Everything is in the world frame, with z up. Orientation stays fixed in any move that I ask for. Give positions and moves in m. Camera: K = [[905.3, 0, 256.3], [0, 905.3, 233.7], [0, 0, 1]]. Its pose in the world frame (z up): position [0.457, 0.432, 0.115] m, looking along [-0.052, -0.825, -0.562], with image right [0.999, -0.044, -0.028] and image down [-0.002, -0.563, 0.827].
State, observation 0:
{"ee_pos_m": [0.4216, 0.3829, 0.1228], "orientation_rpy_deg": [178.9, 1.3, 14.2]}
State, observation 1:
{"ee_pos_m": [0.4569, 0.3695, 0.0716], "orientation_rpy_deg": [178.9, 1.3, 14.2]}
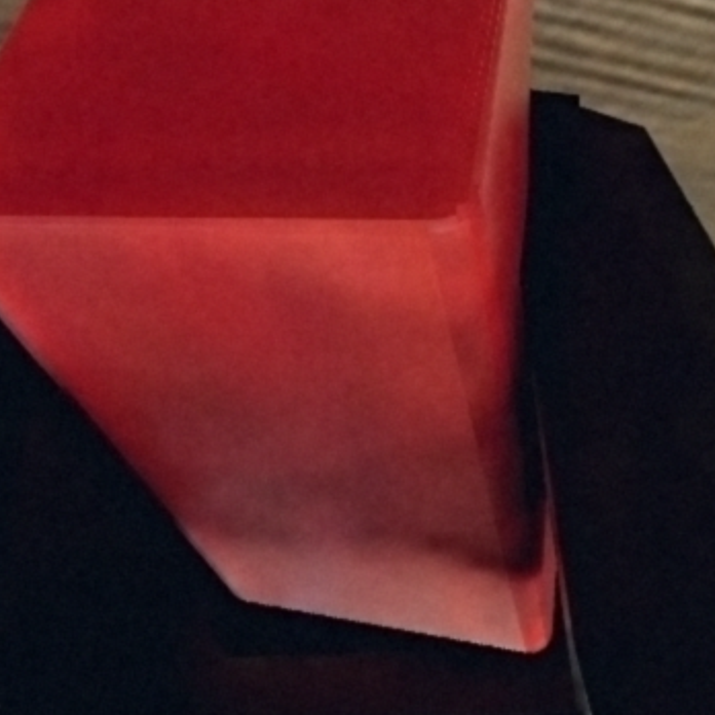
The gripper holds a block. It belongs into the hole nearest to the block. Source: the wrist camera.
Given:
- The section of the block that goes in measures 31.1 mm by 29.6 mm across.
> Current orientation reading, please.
[178.9, 1.3, 14.2]

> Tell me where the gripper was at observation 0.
[0.4216, 0.3829, 0.1228]
